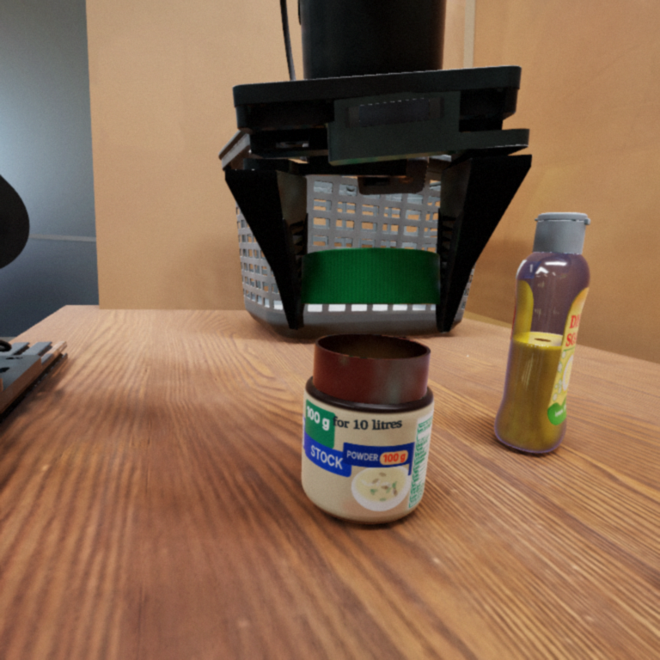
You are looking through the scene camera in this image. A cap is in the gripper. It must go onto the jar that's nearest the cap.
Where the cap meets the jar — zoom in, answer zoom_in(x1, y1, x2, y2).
zoom_in(240, 200, 490, 450)
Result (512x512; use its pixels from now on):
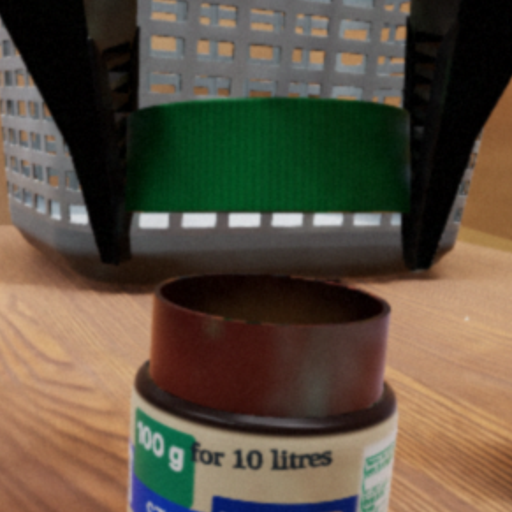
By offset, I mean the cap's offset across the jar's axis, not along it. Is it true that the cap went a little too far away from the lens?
No
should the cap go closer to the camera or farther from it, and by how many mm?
farther from the camera, 3 mm
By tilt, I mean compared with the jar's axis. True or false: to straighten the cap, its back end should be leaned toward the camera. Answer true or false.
true
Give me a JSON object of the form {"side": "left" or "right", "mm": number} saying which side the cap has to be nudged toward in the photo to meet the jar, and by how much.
{"side": "right", "mm": 3}
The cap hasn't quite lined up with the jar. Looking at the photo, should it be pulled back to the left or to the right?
It should be pulled back to the right.
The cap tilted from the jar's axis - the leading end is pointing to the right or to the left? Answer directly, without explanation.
right
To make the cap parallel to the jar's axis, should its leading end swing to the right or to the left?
left
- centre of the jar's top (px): (270, 296)
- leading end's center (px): (265, 212)
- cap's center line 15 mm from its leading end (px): (265, 150)
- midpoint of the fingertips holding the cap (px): (265, 260)
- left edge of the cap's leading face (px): (127, 212)
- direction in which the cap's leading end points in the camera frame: [0.00, 1.00, 0.06]
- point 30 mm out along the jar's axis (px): (279, 176)
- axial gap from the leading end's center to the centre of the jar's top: 21 mm
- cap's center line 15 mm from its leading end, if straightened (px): (269, 150)
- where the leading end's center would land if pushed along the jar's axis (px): (259, 298)
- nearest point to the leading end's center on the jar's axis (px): (276, 211)
